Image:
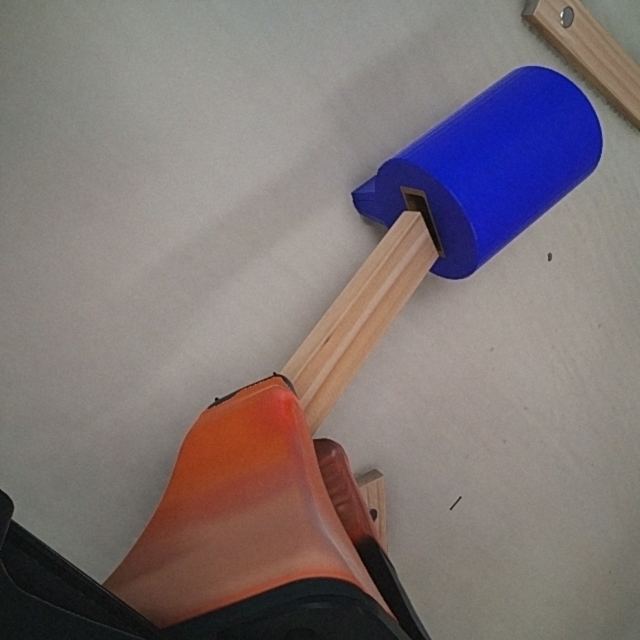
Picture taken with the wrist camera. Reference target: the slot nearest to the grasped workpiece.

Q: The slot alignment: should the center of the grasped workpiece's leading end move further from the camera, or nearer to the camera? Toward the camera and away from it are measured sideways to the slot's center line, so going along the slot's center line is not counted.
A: further

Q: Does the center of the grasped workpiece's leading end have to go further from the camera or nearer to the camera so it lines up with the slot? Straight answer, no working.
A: further

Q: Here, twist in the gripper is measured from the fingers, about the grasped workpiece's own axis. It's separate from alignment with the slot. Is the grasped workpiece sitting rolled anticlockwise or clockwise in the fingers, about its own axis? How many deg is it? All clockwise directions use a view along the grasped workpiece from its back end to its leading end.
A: clockwise, 1°

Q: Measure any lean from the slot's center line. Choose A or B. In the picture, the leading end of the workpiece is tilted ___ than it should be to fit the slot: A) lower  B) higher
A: B

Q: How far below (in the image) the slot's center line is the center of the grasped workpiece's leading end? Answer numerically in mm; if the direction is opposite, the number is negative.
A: 2.4

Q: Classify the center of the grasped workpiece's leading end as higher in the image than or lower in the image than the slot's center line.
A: lower

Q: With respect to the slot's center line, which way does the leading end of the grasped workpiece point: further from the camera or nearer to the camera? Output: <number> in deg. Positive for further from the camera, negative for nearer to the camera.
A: 8

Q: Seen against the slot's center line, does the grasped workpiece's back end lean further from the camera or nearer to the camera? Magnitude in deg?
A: nearer, 8°
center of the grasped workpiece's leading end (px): (422, 233)
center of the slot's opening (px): (423, 222)
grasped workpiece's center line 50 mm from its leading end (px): (329, 359)
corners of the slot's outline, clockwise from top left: (403, 192), (423, 196), (442, 251), (422, 246)
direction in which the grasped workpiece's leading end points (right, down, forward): [0.55, -0.72, 0.43]
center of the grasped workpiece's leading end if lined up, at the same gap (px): (414, 229)
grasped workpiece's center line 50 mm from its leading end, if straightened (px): (293, 334)
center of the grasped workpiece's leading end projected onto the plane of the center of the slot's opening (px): (431, 226)
